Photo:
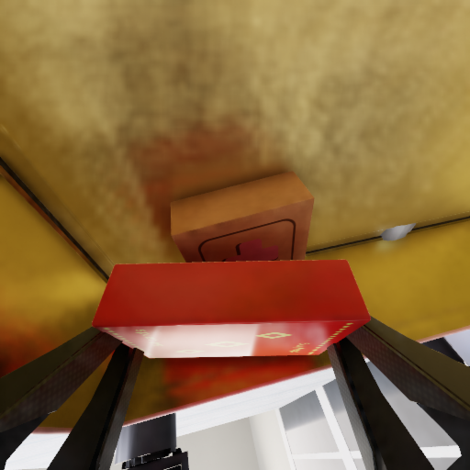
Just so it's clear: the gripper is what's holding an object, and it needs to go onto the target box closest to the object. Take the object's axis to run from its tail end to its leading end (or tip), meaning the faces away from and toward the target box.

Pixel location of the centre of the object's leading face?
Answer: [232, 291]
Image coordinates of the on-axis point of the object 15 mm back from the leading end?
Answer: [232, 325]
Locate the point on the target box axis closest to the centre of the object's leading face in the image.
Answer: [258, 281]
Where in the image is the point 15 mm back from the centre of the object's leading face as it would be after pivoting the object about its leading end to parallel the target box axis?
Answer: [240, 323]
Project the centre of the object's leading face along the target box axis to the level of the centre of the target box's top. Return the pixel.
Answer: [227, 269]
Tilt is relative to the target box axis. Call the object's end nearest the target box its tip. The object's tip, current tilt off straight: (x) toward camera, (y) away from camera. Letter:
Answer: x
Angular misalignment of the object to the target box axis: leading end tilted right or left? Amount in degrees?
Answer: 12 deg right
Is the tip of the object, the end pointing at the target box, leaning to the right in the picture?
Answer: Yes
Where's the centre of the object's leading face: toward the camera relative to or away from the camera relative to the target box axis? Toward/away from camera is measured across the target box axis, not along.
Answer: Away
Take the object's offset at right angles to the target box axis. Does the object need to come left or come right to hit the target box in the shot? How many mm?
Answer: Right, 13 mm
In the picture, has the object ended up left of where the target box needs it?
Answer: Yes
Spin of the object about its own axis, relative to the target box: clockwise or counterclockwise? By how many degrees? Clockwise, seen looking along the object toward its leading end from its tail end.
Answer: 7 deg clockwise
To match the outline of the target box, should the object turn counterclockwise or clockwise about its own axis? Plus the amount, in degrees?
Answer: 7 deg counterclockwise
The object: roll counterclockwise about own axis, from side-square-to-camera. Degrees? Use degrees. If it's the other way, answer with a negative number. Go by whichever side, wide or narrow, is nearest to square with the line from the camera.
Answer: 1
